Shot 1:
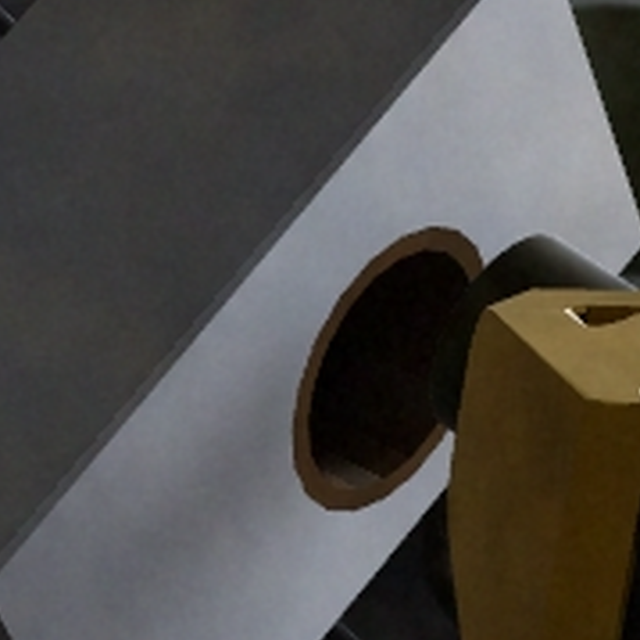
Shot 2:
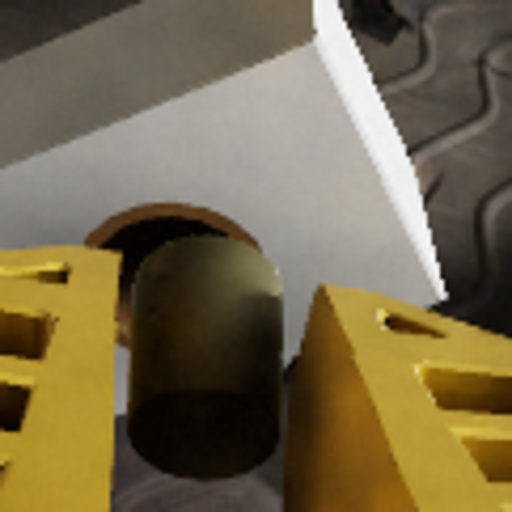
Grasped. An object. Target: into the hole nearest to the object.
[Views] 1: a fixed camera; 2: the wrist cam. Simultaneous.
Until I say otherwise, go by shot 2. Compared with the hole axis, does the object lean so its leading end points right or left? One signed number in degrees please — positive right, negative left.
0
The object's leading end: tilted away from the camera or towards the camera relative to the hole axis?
towards
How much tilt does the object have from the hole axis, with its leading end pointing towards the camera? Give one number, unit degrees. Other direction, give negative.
5
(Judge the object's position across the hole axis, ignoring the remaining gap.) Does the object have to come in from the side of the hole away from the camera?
No
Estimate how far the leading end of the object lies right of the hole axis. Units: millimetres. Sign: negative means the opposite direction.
3.4
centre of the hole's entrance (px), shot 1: (392, 370)
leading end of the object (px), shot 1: (497, 330)
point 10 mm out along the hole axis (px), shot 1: (513, 430)
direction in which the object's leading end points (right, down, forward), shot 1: [-0.74, -0.49, 0.45]
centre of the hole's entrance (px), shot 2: (172, 285)
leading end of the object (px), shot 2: (208, 289)
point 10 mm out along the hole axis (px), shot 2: (167, 350)
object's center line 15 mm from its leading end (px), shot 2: (204, 410)
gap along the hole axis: 5.4 mm
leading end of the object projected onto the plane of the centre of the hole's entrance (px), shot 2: (209, 255)
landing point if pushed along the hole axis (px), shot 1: (431, 298)
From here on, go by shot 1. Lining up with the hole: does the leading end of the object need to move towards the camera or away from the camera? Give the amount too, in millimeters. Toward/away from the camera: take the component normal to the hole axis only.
towards, 0.5 mm
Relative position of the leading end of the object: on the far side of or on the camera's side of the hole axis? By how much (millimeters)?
far side, 0.5 mm
